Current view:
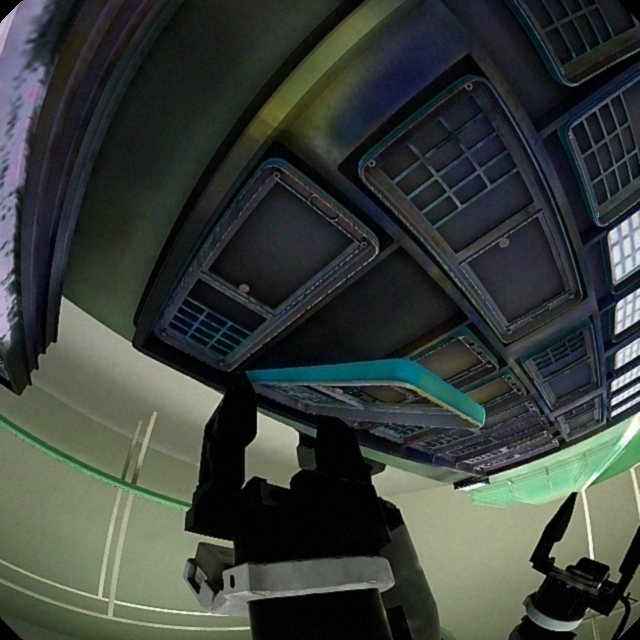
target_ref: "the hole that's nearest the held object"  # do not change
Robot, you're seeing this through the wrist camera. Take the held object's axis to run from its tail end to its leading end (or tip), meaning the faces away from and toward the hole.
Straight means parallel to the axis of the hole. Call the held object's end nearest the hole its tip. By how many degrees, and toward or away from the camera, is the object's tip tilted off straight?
17 degrees, toward the camera.

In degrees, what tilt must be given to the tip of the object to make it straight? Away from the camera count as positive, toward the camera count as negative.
+17°

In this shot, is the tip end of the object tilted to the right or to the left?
It's tilted to the right.

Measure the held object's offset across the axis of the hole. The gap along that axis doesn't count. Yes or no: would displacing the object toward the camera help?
No

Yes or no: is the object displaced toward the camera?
Yes

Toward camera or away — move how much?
10.8 mm away from the camera.
